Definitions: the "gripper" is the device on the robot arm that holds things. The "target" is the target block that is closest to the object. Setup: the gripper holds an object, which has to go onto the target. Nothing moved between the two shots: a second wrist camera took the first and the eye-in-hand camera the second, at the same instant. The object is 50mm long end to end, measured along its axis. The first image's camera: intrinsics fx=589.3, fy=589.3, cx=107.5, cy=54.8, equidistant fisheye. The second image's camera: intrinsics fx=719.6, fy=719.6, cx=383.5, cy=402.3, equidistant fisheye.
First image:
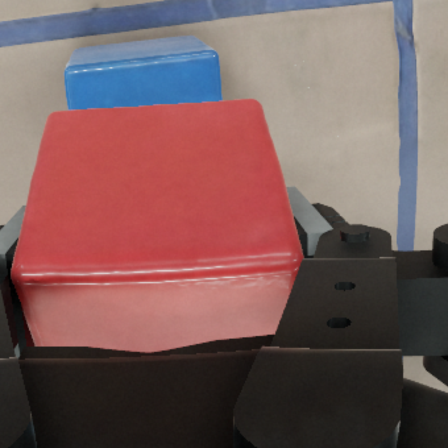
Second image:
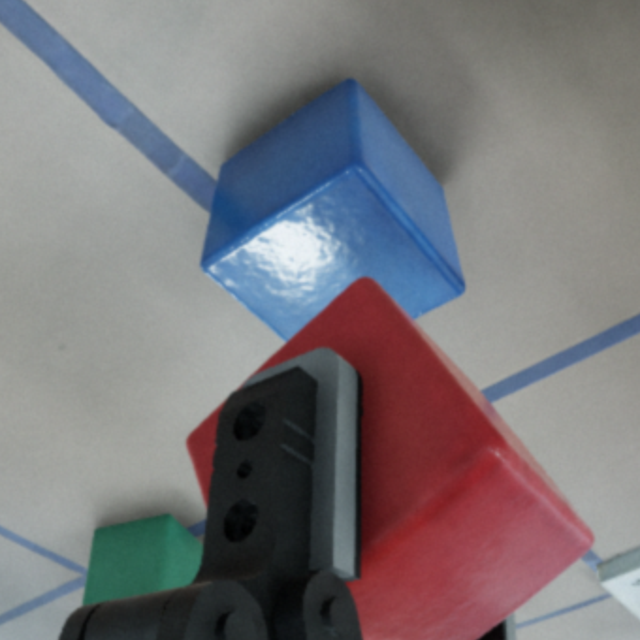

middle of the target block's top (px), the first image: (149, 137)
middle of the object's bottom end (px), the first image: (159, 181)
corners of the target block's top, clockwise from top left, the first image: (62, 70), (218, 51), (229, 198), (82, 216)
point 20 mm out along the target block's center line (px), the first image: (153, 156)
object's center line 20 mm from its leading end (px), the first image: (160, 240)
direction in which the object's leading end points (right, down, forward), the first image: [0.05, -0.49, 0.87]
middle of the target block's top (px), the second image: (336, 281)
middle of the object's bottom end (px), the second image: (339, 411)
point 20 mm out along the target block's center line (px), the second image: (337, 338)
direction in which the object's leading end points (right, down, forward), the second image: [-0.41, -0.61, 0.67]
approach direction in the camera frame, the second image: [-0.06, -0.77, 0.64]
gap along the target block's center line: 41.4 mm
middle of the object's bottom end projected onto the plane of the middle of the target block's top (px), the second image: (335, 282)
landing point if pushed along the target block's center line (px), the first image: (148, 136)

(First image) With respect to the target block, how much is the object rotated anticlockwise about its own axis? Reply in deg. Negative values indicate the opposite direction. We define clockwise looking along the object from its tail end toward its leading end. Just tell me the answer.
-1.2

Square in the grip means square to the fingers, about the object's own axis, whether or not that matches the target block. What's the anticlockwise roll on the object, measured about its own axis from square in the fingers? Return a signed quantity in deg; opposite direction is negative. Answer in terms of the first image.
-0.8

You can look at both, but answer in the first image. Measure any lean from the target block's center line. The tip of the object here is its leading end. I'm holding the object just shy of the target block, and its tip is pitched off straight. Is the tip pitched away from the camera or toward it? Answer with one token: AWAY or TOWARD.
TOWARD

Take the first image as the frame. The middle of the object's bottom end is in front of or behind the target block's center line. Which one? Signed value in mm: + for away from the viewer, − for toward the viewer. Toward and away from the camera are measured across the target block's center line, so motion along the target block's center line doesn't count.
-0.2

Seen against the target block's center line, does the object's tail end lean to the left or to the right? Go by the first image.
left

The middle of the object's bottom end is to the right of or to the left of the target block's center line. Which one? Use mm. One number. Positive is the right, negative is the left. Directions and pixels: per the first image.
-0.2

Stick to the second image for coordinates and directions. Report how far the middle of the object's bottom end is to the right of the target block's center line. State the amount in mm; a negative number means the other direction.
0.0

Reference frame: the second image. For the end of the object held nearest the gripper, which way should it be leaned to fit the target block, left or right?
left
